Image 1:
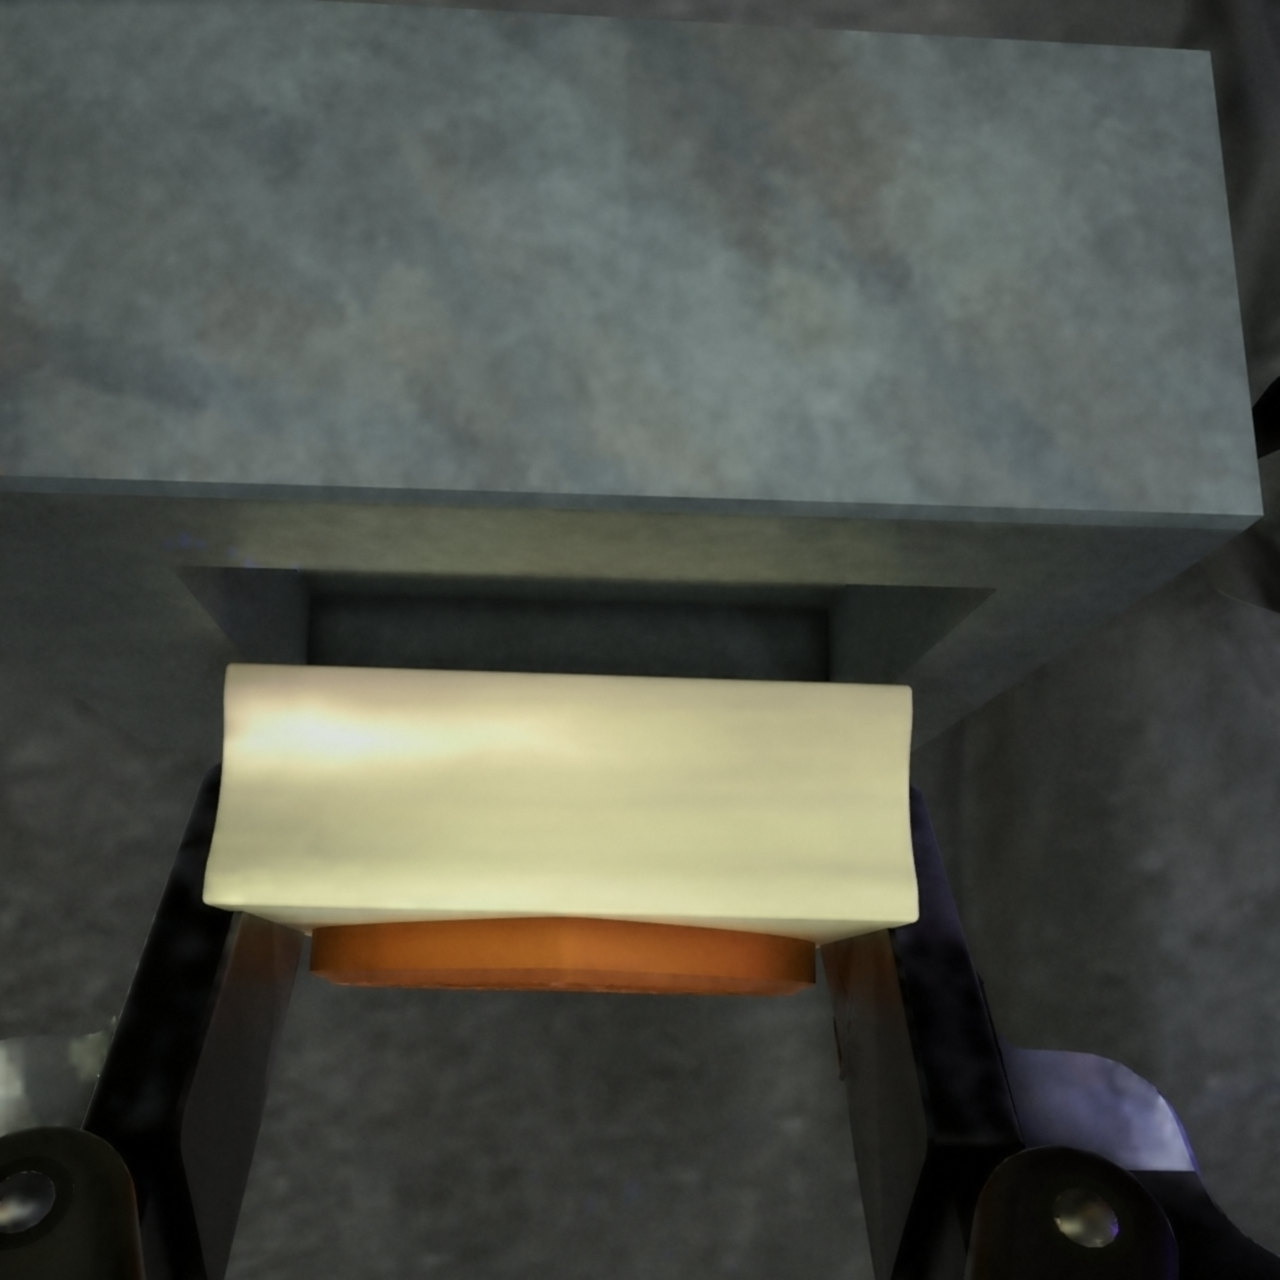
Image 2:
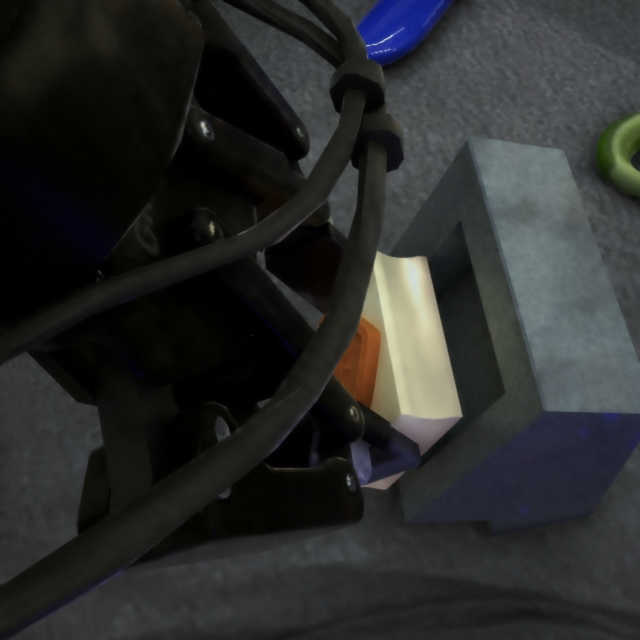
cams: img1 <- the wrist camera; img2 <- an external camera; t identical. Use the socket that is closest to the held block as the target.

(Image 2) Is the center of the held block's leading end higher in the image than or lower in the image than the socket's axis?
Lower

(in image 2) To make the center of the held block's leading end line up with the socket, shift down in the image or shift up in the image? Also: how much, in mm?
Up, 8.0 mm

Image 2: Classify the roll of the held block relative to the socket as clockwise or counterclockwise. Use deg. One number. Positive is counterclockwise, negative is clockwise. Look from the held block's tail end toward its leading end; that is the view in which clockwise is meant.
1

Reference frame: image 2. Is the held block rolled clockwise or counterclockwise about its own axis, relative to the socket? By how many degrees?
Counterclockwise, 1°

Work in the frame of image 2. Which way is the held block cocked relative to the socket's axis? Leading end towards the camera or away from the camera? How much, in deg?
0°

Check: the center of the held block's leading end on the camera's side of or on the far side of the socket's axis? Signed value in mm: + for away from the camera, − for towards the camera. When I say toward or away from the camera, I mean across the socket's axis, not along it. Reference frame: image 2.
14.7
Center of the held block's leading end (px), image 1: [571, 738]
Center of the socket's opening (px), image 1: [579, 672]
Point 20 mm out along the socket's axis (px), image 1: [574, 924]
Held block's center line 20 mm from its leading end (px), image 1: [563, 960]
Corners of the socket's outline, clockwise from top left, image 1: [168, 565], [998, 588], [831, 737], [302, 727]
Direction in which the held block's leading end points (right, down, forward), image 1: [0.02, -0.96, 0.26]
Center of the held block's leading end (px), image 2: [406, 376]
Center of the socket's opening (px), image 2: [437, 349]
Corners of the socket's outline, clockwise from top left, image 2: [460, 219], [505, 393], [416, 471], [387, 317]
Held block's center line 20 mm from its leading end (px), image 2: [343, 372]
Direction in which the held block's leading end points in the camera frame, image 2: [0.94, 0.08, 0.34]
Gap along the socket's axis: 2.3 mm
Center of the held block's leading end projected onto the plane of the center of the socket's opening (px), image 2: [413, 376]
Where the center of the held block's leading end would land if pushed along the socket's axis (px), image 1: [571, 714]
